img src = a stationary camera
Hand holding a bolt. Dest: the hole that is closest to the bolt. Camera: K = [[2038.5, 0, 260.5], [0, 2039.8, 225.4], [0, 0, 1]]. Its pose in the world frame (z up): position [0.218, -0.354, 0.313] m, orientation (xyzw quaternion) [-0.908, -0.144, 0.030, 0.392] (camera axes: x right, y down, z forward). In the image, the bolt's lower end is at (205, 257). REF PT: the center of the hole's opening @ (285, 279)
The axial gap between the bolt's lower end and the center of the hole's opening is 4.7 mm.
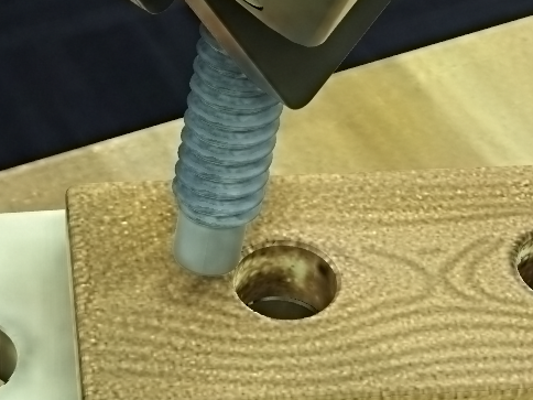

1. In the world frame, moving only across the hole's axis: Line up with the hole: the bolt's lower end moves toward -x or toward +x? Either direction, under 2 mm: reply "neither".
+x
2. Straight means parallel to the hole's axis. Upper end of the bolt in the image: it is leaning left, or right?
right
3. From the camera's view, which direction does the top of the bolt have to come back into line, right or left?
Left
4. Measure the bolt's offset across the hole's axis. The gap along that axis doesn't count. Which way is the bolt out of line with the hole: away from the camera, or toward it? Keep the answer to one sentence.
It is out of line toward the camera.
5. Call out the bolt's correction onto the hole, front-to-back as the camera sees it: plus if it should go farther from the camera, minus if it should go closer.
+2.0 mm
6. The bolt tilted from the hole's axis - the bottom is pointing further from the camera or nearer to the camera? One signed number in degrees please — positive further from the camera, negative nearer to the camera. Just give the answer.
-9
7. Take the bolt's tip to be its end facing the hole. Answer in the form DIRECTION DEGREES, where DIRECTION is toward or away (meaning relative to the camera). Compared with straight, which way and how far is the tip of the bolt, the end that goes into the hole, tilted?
toward 9
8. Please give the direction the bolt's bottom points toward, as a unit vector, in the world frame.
[-0.06, -0.18, -0.98]
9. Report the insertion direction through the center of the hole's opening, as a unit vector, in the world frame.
[0.00, 0.00, -1.00]
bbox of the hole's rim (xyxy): [233, 242, 337, 317]
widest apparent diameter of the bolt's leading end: 68 px
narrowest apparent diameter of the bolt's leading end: 40 px
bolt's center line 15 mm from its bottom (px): (224, 157)
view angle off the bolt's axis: 54 deg
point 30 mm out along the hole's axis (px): (302, 96)
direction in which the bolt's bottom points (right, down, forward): [-0.17, 0.81, 0.57]
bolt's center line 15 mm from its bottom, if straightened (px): (210, 167)
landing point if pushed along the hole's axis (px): (203, 284)
